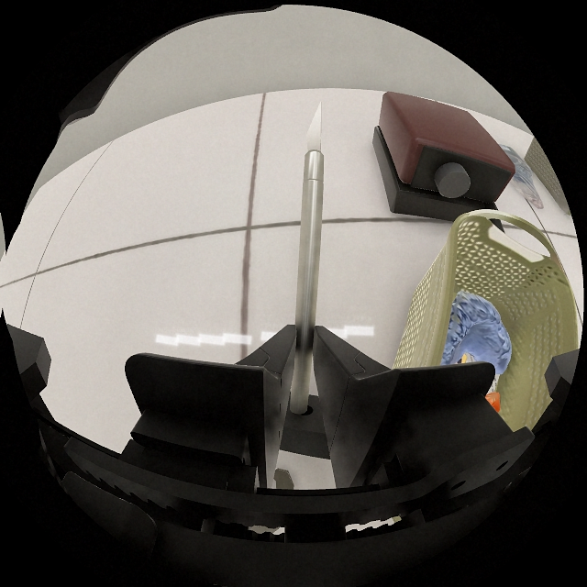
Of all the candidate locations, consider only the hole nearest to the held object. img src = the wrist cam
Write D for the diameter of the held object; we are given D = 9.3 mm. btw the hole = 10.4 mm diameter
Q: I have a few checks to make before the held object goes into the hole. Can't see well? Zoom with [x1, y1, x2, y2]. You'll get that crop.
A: [250, 350, 350, 450]
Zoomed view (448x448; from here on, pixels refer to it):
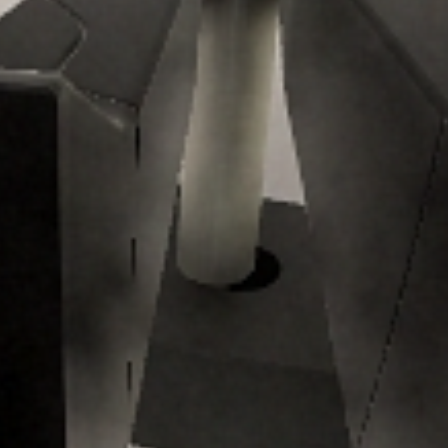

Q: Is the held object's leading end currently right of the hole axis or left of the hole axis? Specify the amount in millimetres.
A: left, 2.9 mm
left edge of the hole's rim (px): [196, 262]
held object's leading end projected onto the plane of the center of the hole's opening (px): [214, 276]
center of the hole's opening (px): [239, 266]

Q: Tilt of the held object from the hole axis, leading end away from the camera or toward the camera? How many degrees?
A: away, 1°
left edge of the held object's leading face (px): [176, 264]
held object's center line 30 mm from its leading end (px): [232, 51]
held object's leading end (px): [215, 267]
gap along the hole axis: 1.4 mm

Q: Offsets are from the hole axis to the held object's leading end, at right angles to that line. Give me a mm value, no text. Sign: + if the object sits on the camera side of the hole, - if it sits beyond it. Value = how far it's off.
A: 2.7

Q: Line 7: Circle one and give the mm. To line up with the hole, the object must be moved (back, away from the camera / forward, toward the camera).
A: Back, away from the camera, 2.7 mm
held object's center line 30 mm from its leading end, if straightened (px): [234, 48]
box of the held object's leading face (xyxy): [176, 245, 253, 290]
